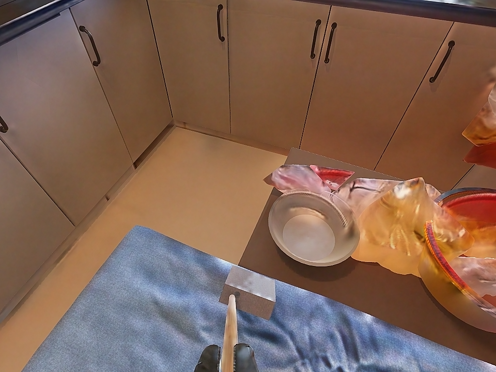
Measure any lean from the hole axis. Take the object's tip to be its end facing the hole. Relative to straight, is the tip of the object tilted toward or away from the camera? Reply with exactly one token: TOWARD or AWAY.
AWAY
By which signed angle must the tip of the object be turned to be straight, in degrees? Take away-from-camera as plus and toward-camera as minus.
-16°
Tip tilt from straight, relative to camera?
16° away from the camera.
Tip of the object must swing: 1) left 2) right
2
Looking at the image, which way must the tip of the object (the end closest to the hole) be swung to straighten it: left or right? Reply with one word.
right
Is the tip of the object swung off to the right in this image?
No.
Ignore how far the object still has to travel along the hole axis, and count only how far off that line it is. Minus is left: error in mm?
-4 mm
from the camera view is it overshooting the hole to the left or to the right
to the left
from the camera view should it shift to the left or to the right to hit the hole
to the right
